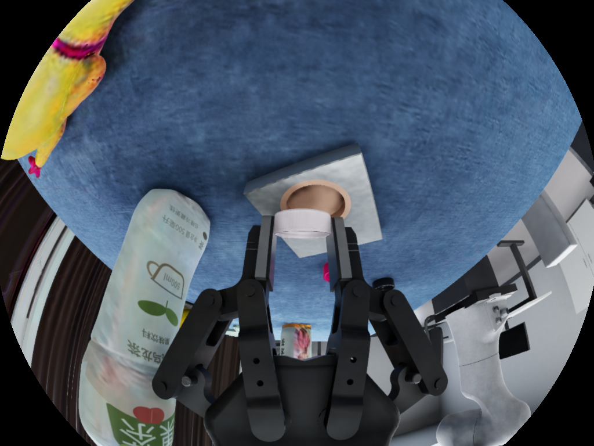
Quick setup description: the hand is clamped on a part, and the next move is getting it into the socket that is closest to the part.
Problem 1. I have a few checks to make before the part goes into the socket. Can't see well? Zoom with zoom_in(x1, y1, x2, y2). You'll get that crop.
zoom_in(230, 140, 390, 300)
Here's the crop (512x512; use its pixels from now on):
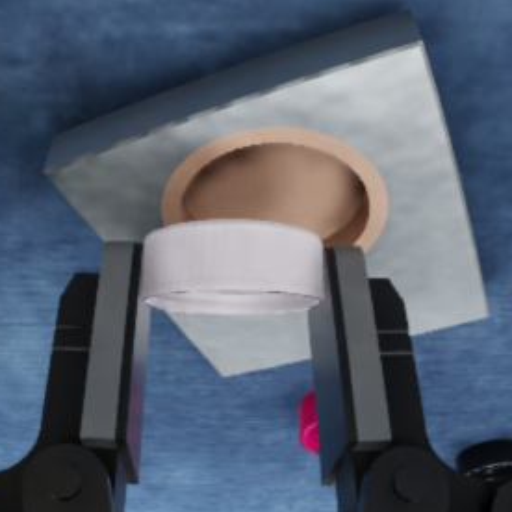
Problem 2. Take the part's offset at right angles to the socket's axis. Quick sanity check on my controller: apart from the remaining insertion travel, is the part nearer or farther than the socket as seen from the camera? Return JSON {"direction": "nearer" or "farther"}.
{"direction": "nearer"}
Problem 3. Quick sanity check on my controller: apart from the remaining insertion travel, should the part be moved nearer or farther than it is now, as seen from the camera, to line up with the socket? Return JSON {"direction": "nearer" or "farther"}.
{"direction": "farther"}
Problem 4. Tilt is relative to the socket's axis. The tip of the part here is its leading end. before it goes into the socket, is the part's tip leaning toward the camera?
yes
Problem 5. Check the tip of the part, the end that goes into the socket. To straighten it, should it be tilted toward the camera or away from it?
Away from it
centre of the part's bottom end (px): [232, 239]
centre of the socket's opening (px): [275, 215]
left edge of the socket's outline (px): [180, 216]
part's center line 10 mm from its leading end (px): [232, 295]
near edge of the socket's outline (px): [276, 142]
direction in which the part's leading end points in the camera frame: [0.01, -0.98, 0.19]
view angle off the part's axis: 77°
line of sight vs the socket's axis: 46°
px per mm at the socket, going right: 5.2
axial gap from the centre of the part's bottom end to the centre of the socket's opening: 0.9 cm
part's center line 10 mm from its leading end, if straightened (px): [231, 284]
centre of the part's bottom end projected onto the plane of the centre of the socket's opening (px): [233, 203]
